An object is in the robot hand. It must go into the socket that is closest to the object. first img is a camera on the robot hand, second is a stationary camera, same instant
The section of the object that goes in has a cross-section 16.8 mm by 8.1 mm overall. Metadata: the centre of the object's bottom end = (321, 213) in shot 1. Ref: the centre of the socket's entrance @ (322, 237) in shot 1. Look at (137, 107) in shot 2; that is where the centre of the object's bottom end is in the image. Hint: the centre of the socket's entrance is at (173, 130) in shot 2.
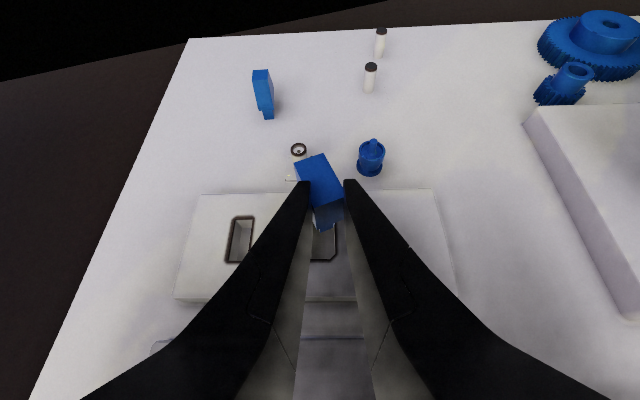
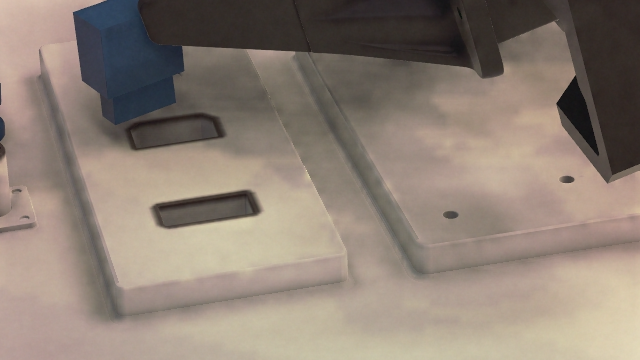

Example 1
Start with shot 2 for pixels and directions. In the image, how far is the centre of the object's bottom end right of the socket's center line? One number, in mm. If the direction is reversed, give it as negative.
-8.2

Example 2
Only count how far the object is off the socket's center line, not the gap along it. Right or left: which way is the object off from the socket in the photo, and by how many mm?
Left, 8.2 mm

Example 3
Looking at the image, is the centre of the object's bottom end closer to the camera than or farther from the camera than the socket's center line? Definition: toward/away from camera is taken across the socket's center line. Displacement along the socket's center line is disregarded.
Closer

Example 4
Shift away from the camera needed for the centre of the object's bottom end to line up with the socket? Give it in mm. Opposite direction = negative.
1.2

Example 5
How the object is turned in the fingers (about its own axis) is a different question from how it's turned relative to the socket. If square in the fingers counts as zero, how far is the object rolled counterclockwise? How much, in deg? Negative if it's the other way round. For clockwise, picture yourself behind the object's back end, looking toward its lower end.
21

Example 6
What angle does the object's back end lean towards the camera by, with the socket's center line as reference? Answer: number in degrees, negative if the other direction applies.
0

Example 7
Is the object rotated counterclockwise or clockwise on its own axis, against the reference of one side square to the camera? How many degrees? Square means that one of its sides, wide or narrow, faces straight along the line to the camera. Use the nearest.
30° counterclockwise

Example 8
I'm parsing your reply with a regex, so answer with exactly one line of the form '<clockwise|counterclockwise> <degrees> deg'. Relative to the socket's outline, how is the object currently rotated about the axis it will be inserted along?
counterclockwise 22 deg

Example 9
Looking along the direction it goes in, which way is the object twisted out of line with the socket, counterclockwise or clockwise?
It's twisted 22° counterclockwise out of line.
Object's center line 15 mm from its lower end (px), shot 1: (320, 195)
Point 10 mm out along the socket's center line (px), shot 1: (321, 228)
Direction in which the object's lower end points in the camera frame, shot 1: [0.04, 0.51, 0.86]
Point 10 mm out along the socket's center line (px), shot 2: (171, 92)
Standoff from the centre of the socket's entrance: 7.2 mm
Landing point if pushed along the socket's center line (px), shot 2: (139, 135)
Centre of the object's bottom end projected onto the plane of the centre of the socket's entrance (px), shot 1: (322, 220)
